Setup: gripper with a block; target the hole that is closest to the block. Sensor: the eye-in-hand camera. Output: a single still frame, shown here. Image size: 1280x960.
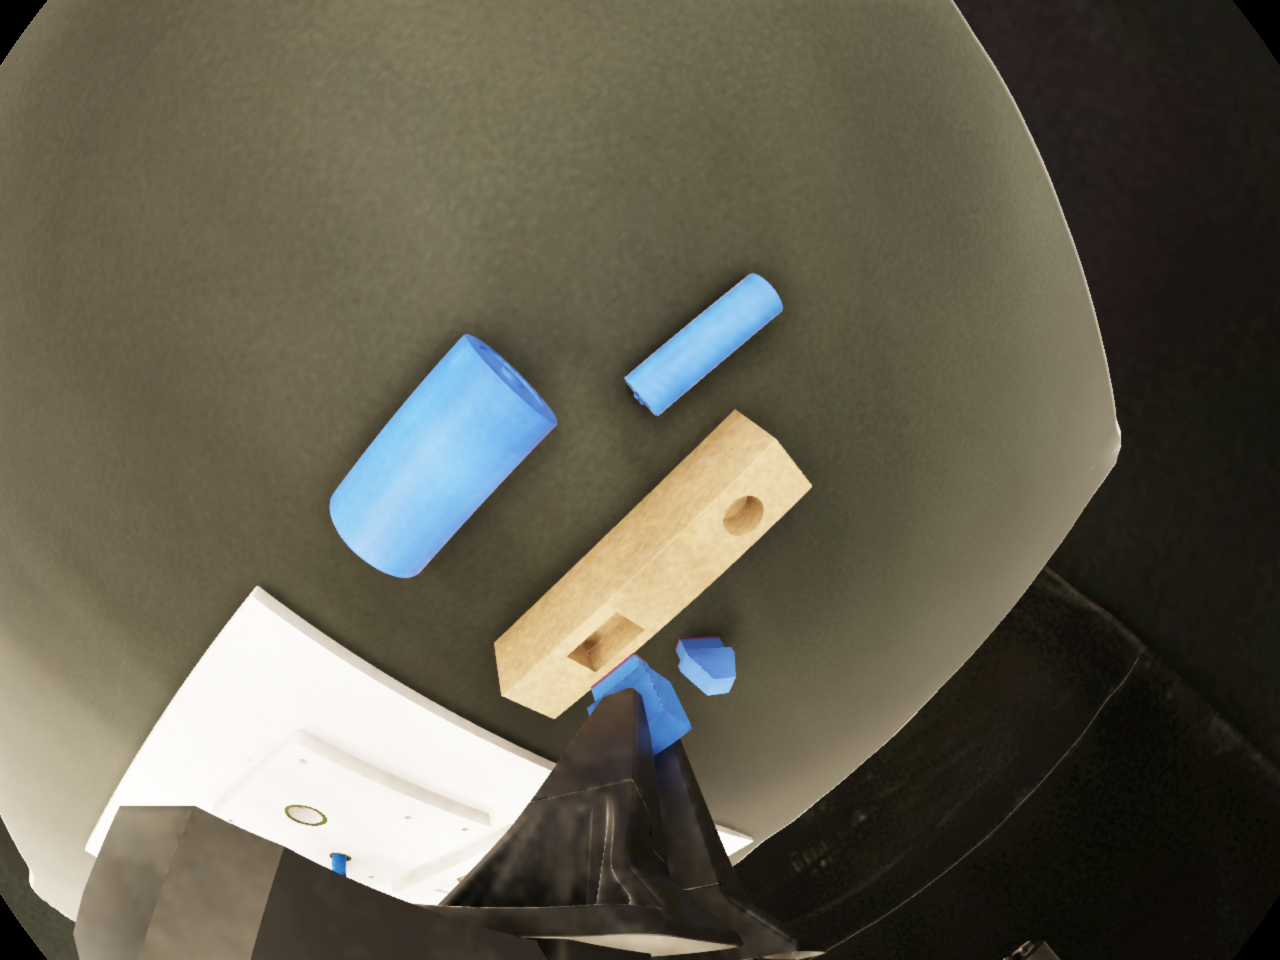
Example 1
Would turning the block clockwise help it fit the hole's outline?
No.
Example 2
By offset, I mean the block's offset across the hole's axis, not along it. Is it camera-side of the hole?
Yes.
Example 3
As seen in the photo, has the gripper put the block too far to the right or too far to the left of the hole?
It has put it too far to the right.
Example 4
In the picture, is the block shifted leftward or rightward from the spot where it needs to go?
It's shifted rightward.
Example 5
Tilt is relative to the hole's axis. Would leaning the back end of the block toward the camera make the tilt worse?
Yes
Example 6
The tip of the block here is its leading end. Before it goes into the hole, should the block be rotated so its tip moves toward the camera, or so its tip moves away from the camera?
It should be rotated so its tip moves toward the camera.
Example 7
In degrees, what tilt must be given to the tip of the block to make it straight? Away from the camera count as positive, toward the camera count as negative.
-5°
